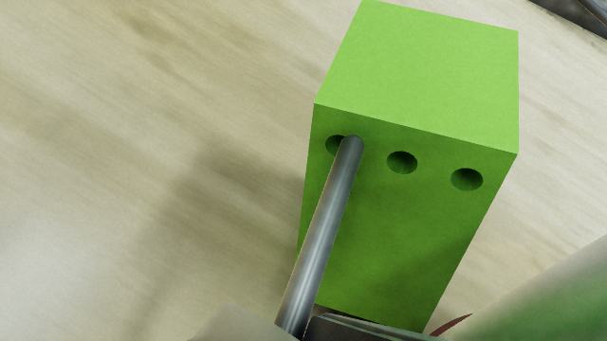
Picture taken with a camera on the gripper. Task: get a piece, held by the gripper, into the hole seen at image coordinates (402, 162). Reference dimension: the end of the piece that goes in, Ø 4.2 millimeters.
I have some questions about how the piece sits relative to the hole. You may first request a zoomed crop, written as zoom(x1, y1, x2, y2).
zoom(240, 70, 480, 310)
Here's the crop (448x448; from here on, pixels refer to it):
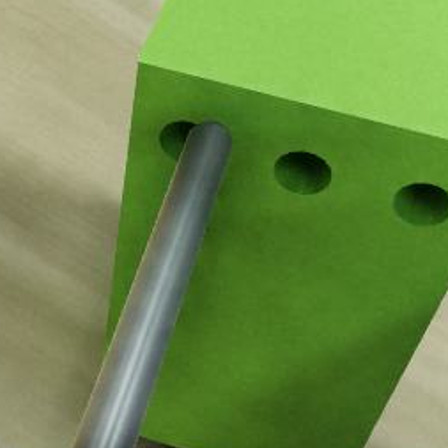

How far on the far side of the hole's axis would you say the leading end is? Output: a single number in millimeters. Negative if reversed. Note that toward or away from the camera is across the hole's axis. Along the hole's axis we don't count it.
-3.0

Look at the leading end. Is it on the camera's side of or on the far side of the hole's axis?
Camera's side

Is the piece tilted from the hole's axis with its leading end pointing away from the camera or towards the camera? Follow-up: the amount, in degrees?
Towards, 4°

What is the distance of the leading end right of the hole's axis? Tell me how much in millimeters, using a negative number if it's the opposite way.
-9.2

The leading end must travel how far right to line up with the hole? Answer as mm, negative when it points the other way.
9.2

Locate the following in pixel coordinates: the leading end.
[213, 132]

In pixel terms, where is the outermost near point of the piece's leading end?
[216, 116]

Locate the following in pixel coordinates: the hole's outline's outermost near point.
[309, 152]

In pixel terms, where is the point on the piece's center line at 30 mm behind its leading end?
[117, 406]

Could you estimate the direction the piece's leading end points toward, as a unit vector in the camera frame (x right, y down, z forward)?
[0.30, -0.71, 0.64]

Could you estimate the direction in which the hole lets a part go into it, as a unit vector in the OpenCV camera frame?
[0.29, -0.67, 0.68]

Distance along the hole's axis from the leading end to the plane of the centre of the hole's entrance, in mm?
1.1 mm

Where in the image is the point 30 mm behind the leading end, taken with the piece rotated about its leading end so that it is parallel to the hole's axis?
[122, 394]

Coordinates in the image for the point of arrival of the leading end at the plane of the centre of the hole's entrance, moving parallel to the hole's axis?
[215, 125]

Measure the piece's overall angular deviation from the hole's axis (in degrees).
4°
